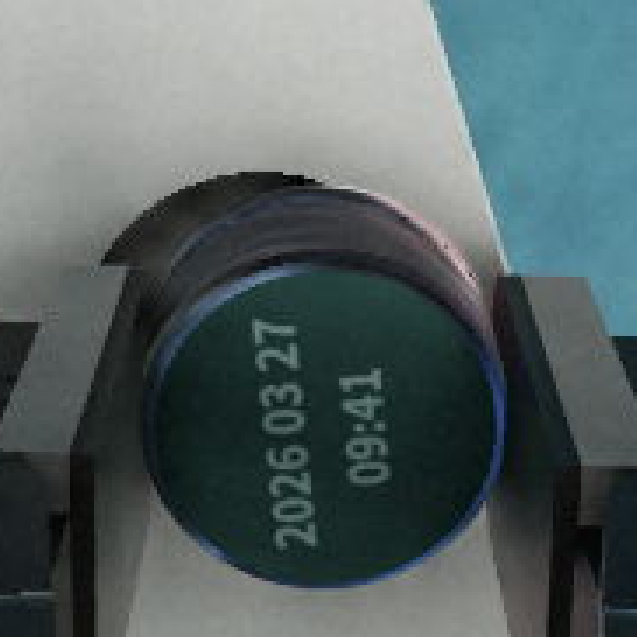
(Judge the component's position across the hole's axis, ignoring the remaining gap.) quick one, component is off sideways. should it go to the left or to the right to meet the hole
to the left
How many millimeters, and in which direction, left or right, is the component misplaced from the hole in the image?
5 mm, right
